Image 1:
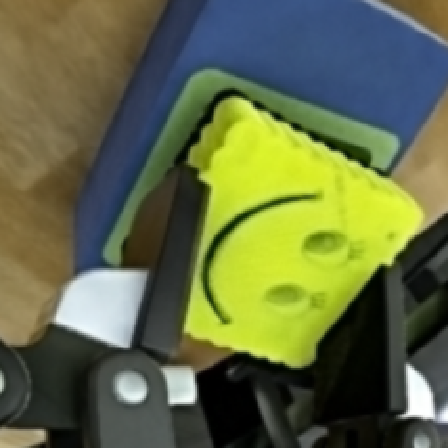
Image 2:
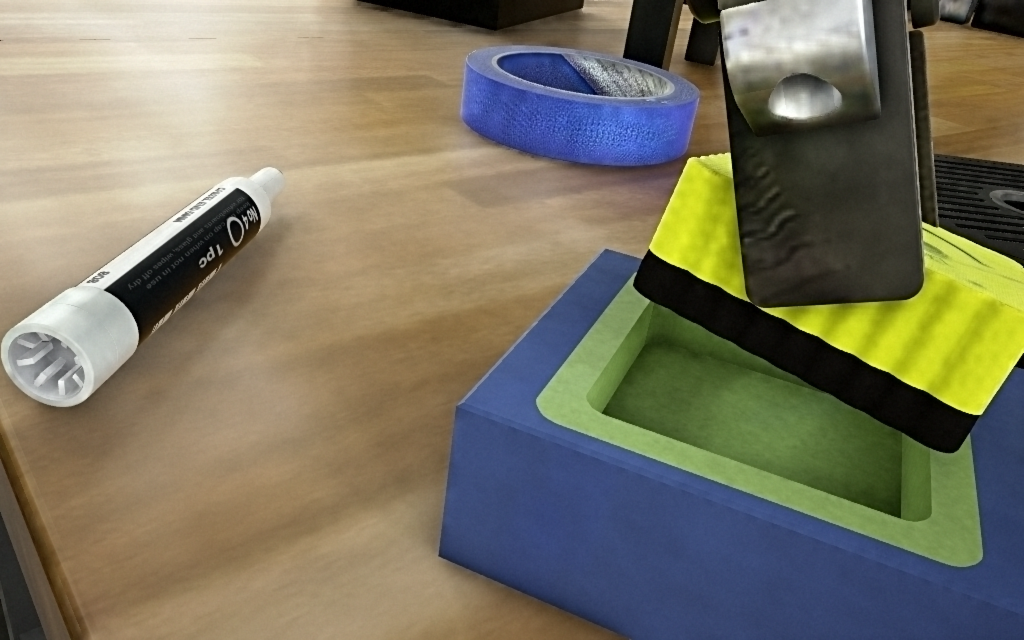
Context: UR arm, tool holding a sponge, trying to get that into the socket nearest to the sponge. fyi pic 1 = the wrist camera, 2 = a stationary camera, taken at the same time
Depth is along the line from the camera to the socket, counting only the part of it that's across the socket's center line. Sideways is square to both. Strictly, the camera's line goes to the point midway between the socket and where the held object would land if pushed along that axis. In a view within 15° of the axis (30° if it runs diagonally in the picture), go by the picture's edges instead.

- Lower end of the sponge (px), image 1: (256, 217)
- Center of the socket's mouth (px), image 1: (254, 205)
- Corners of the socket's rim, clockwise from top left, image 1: (210, 95), (378, 152), (286, 281), (127, 252)
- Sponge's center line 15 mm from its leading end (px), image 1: (271, 250)
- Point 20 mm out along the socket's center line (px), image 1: (277, 259)
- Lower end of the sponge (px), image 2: (806, 331)
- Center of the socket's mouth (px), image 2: (769, 382)
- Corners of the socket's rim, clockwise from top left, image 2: (661, 284), (926, 362), (932, 530), (578, 405)
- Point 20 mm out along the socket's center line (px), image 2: (804, 277)
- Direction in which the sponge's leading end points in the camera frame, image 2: [-0.34, 0.86, 0.39]
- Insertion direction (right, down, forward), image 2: [-0.13, 0.87, 0.48]
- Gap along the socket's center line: 9.2 mm
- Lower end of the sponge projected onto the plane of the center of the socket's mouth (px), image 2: (790, 377)
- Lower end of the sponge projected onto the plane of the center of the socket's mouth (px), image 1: (246, 193)
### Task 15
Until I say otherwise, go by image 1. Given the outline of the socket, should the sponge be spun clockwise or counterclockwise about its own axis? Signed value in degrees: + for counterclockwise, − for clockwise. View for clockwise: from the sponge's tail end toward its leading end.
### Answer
+7.2
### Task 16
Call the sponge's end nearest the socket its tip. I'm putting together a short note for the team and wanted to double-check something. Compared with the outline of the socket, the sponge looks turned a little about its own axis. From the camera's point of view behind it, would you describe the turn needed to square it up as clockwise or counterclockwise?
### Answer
Counterclockwise
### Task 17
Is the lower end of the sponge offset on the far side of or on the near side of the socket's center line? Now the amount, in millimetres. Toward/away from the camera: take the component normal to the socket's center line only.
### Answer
5.0 mm to the near side
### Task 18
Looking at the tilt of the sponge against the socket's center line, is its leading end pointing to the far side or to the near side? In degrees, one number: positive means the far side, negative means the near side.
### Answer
+13.0
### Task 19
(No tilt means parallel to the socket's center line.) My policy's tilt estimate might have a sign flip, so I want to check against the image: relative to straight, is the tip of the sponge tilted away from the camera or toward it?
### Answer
The tip is tilted away from the camera.
